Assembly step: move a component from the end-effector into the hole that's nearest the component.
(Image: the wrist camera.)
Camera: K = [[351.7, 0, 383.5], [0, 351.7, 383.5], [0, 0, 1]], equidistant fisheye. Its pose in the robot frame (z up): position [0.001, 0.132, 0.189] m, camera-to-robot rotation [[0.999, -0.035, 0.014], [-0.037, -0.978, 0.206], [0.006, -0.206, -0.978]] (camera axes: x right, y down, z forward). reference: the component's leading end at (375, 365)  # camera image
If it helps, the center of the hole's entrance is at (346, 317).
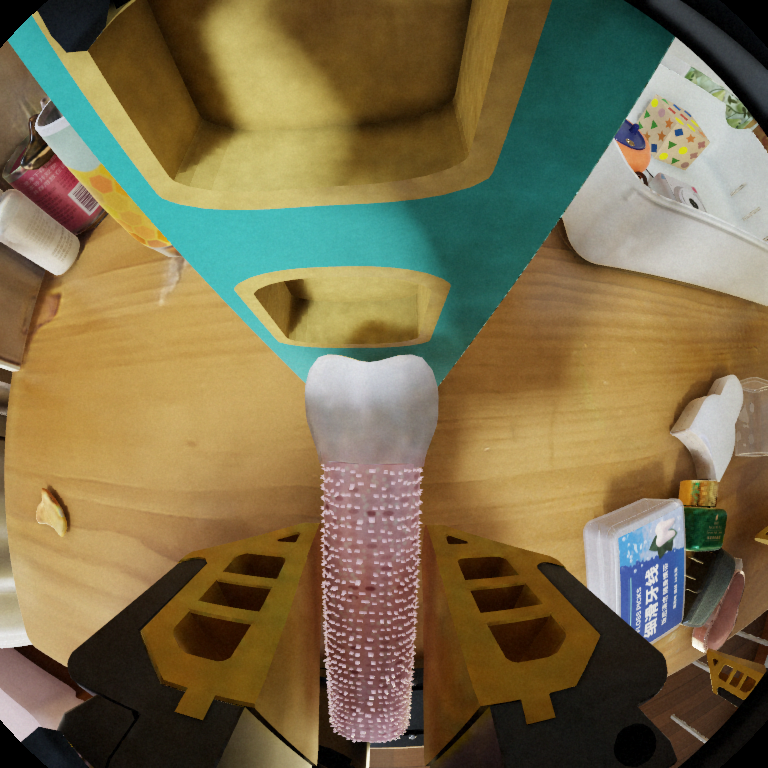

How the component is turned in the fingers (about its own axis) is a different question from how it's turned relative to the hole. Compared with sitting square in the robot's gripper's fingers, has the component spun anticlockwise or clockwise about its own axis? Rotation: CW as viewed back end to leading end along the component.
Anticlockwise

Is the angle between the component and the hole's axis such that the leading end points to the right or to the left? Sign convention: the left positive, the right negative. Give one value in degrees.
-1

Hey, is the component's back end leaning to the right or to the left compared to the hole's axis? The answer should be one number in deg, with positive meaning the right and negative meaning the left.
-1

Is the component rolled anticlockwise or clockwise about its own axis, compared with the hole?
Anticlockwise

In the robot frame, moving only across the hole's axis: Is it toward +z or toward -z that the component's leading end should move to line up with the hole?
+z

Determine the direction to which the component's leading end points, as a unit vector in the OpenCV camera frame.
[0.02, -0.99, 0.12]

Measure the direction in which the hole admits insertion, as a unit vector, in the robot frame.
[0.04, 1.00, 0.00]

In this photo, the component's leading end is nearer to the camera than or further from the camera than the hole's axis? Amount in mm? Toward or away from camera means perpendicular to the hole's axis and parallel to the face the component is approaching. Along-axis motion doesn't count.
13.3 mm further

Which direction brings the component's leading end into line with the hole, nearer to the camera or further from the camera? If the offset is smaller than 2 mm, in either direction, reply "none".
Nearer

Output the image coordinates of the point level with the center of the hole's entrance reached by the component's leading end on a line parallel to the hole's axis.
(376, 338)

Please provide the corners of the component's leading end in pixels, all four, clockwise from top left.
(313, 352), (425, 352), (420, 375), (341, 374)

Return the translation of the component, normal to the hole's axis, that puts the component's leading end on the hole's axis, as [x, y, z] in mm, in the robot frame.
[-6.1, 0.2, 13.7]

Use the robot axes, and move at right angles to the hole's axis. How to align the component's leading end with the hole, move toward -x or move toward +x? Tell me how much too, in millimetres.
6.1 mm -x

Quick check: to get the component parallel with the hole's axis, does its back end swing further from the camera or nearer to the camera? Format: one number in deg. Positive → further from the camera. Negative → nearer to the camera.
-5

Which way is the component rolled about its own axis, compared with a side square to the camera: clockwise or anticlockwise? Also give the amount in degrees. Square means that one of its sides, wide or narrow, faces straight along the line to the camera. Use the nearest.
6° anticlockwise

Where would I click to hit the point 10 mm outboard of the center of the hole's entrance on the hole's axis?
(345, 362)

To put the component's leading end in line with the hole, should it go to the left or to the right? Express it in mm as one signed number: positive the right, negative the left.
-6.9

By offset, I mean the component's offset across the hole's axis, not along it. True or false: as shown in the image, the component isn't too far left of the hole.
True
